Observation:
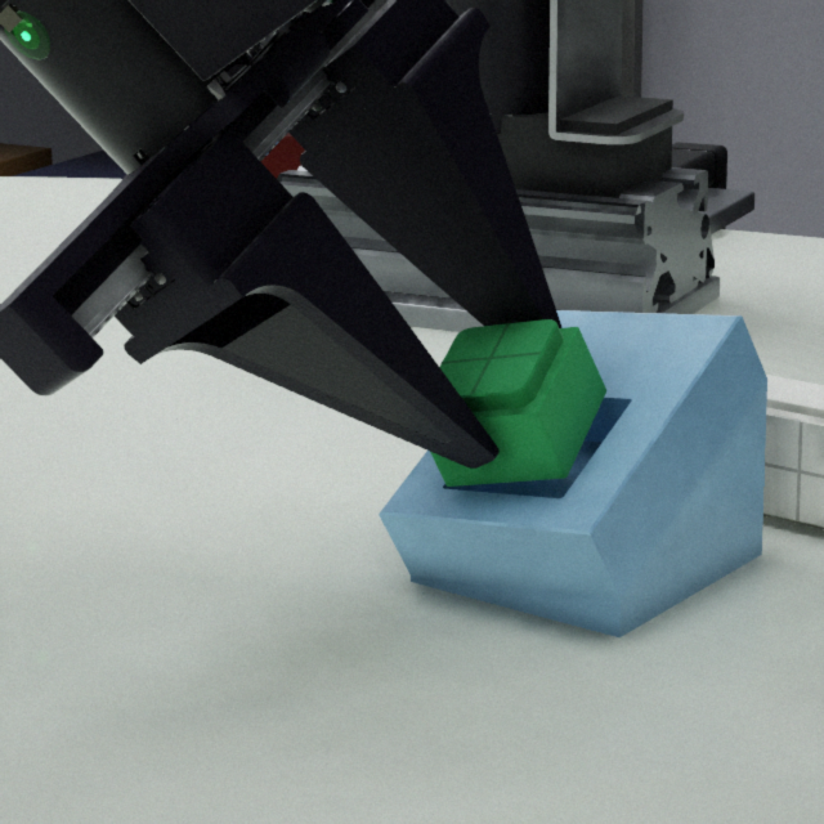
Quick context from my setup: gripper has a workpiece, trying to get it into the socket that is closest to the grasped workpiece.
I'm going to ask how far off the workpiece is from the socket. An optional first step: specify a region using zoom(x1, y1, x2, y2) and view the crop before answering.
zoom(330, 220, 680, 570)
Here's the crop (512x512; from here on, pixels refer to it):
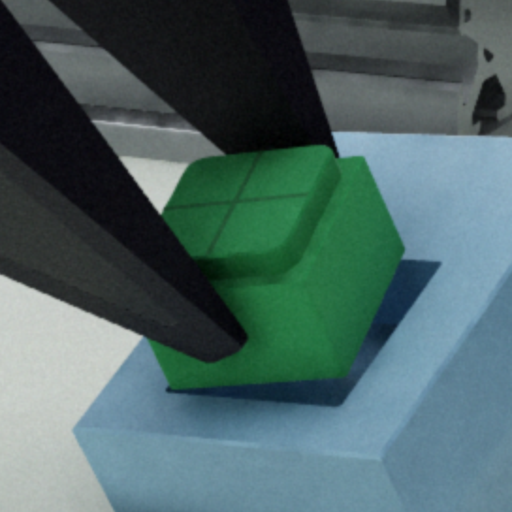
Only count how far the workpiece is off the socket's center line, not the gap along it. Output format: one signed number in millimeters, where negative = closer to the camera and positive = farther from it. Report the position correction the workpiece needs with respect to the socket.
-0.9
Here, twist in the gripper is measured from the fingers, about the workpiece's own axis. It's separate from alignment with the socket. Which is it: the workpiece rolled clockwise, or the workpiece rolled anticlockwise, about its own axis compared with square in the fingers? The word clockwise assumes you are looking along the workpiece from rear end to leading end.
anticlockwise
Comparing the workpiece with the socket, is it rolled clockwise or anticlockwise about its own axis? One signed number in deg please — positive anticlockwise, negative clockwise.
11
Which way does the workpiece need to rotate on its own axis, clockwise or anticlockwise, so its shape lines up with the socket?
clockwise
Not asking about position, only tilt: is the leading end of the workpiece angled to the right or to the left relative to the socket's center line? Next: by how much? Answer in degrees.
0 degrees
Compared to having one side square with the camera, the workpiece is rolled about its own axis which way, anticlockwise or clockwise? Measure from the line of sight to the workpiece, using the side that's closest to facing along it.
clockwise
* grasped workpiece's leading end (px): x=288, y=318
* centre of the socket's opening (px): x=303, y=326
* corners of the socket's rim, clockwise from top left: x=269, y=251, x=443, y=261, x=340, y=407, x=163, y=392
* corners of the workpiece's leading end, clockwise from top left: x=234, y=263, x=407, y=247, x=346, y=377, x=169, y=390
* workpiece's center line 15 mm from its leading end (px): x=255, y=246
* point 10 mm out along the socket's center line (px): x=280, y=279
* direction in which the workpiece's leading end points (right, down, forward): [0.38, 0.76, 0.52]
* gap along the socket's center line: 2.0 mm
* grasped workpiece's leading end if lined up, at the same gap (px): x=298, y=317
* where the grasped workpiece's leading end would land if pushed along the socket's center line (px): x=293, y=328
